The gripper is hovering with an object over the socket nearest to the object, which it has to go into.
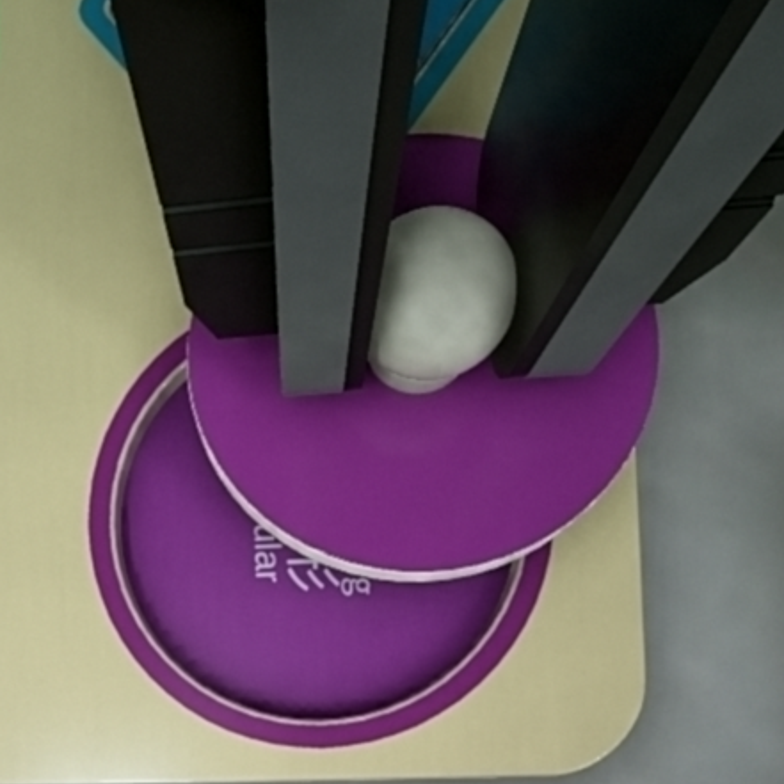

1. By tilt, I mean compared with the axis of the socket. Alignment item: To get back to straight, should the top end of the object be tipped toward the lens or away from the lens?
The top end should be tipped 5° toward the lens.
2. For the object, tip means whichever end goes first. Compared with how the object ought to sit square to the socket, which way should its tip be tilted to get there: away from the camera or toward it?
Away from the camera
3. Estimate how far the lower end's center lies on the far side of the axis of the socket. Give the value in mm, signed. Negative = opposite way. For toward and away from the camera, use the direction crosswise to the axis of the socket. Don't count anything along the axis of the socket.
+14.6
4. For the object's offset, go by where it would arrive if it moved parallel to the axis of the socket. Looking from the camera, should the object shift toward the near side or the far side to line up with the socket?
Near side
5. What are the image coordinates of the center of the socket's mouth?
(314, 516)
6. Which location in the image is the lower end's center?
(411, 363)
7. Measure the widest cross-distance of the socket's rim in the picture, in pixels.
414 px
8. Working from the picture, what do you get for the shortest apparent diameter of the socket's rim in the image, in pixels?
399 px
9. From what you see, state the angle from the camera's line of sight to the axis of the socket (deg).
12°
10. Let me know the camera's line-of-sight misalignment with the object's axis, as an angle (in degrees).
29°
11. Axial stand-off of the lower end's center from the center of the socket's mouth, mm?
Unclear when looking along the axis: roughly 0 to 11 mm. A look from the side would help.
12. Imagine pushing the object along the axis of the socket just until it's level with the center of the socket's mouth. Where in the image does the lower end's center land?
(401, 393)
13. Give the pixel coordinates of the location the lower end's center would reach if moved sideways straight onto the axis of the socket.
(316, 499)
